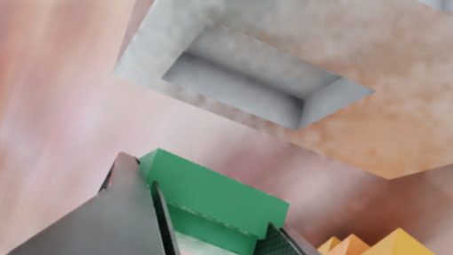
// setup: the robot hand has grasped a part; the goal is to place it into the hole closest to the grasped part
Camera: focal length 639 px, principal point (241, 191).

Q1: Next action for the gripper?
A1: Swing the part's back end 3.0° right, pivoting on its leading end. Turn it 3.2° counterclockwise, as seen from its back end. Shift the part 7 mm right and 16 mm towards the camera. Then push it straight in.
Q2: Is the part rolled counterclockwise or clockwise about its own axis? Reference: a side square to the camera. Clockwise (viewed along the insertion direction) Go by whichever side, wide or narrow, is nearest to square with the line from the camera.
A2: Clockwise
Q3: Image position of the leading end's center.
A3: (200, 184)
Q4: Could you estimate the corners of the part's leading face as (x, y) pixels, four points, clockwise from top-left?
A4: (120, 167), (158, 147), (290, 203), (233, 213)
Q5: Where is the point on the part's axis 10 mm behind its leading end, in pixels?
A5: (186, 225)
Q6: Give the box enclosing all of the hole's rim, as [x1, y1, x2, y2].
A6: [160, 19, 377, 131]
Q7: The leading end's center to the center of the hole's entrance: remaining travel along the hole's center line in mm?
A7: 21 mm
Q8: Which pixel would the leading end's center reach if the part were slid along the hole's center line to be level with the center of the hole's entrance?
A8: (223, 101)
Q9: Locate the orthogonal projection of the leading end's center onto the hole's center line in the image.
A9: (236, 176)
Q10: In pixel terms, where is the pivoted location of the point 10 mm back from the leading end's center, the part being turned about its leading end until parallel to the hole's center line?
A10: (189, 226)
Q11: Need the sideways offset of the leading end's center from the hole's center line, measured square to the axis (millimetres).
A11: 17 mm
